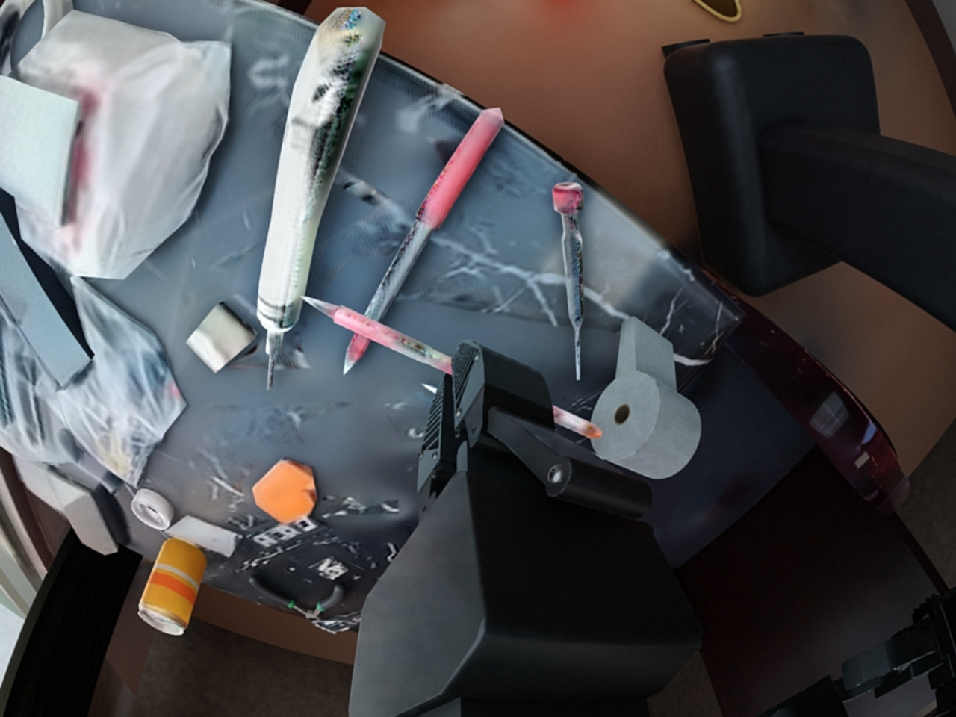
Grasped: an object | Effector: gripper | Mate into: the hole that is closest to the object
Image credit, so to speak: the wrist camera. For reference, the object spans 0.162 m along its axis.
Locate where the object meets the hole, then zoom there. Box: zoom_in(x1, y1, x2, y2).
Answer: zoom_in(540, 370, 660, 490)
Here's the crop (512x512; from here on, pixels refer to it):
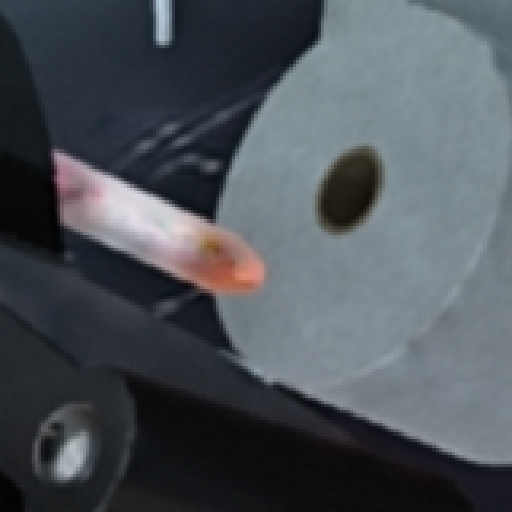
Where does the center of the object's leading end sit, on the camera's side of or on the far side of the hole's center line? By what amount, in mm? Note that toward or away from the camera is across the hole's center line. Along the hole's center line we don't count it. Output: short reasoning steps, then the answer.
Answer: Leading end at [255, 277], hole at [349, 190]
Gap along the axis ≈ 13.5 mm
Pushed straight in, it lands at [329, 311]
Its miss has a component of 34.7 px towards the camera
Scale that way ≈ 5.11 px/mm
Offset = 34.7 / 5.11 = 6.8 mm
Final answer: camera's side, 6.8 mm
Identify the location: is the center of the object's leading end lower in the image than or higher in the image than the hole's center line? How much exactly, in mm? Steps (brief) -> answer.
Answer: Leading end at [255, 277], hole at [349, 190]
Gap along the axis ≈ 13.5 mm
Pushed straight in, it lands at [329, 311]
Its miss has a component of 117.3 px down in the image
Scale that way ≈ 7.93 px/mm
Offset = 117.3 / 7.93 = 14.8 mm
Final answer: lower, 14.8 mm
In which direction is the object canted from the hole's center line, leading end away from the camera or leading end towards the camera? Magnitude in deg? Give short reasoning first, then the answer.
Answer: If it were straight, the object would be seen about 51° from end-on
It's seen about 61° from end-on
Its tail end leans 61 - 51 = 10° away from the camera, so its leading end points towards the camera
Final answer: towards, 10 deg
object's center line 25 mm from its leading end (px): [84, 200]
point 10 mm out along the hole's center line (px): [296, 163]
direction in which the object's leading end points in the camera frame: [0.89, 0.42, 0.17]
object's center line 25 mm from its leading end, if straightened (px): [101, 207]
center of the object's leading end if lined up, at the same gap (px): [277, 153]
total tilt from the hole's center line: 10 deg
